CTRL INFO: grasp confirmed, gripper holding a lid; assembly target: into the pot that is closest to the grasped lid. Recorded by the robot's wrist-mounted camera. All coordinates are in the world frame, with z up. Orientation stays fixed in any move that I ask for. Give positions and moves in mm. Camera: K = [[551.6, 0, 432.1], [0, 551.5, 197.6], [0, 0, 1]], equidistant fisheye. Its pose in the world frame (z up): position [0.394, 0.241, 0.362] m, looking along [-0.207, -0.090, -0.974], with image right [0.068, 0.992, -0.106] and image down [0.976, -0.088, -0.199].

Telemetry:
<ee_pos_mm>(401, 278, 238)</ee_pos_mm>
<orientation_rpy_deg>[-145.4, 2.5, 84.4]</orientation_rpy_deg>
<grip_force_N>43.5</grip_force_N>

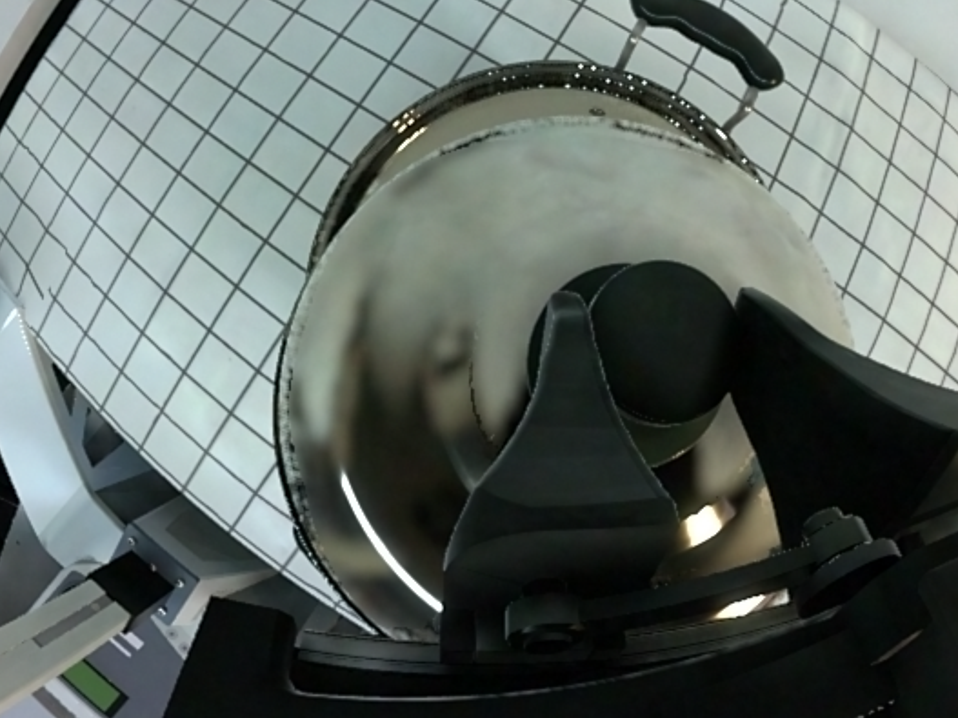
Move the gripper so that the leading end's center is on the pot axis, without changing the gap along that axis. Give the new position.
(371, 277, 238)
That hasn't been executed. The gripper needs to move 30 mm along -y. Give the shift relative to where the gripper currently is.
(0, -30, 0)
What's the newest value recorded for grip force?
43.5 N
